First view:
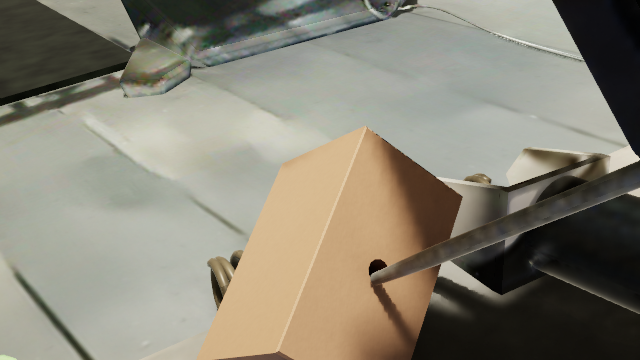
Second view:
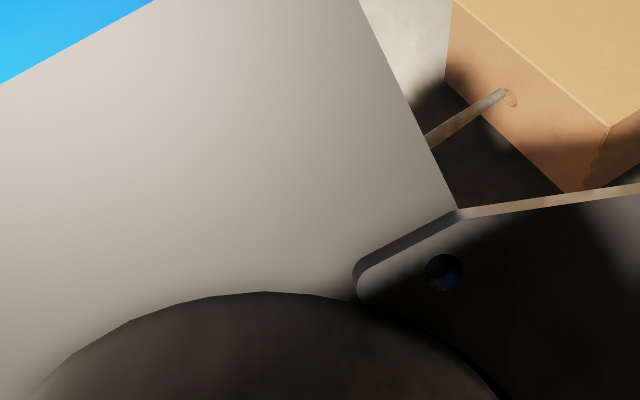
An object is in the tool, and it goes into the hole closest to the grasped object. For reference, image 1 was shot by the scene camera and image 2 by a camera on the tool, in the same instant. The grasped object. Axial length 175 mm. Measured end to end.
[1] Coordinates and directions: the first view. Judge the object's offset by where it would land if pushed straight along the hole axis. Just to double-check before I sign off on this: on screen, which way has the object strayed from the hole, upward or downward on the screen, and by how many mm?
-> Downward, 1.6 mm
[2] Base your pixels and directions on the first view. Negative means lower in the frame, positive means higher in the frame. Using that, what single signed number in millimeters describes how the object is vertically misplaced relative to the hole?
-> -1.6 mm
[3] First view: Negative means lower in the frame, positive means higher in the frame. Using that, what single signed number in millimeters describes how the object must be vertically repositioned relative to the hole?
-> +1.6 mm
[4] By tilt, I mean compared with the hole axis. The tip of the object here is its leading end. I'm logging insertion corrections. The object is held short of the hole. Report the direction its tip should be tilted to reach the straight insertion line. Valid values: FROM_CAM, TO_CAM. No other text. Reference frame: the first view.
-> FROM_CAM
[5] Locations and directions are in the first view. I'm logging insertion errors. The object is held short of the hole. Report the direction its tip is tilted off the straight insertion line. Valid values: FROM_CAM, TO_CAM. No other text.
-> TO_CAM
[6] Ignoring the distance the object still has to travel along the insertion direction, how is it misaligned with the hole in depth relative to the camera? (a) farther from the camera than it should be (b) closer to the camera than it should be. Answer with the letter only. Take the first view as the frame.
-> b
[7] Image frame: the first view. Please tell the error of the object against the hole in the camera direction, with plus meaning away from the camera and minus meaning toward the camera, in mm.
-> -2.3 mm
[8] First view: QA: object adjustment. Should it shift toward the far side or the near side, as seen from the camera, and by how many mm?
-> Far side, 2.3 mm
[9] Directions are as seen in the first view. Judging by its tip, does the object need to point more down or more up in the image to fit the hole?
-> up
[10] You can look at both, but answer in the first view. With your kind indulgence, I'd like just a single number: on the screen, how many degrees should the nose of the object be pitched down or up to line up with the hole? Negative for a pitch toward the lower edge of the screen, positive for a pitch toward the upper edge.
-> +6°
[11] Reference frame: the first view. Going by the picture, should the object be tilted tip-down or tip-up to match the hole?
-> tip-up
